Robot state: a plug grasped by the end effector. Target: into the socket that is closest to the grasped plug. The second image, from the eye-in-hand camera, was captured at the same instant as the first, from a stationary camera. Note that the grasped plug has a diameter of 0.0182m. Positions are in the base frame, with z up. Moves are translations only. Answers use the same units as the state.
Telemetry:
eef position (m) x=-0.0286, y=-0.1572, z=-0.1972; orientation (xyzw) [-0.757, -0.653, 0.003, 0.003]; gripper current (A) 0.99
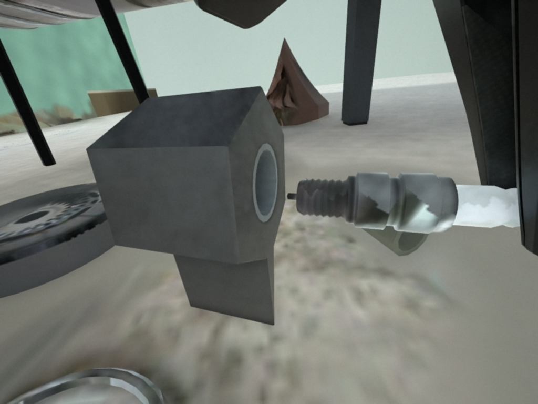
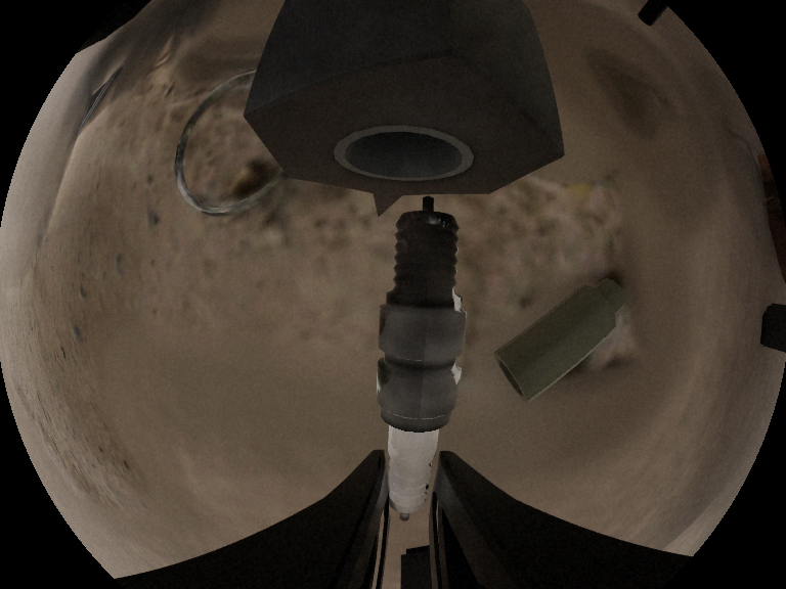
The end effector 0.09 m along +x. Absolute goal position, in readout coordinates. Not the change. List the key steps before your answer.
Now at x=-0.0286, y=-0.1572, z=-0.1972
Move by x=0.0900, y=0.0000, z=0.0000
x: -0.0286 + 0.0900 = 0.0614
y: -0.1572 + 0.0000 = -0.1572
z: -0.1972 + 0.0000 = -0.1972
So: x=0.0614, y=-0.1572, z=-0.1972
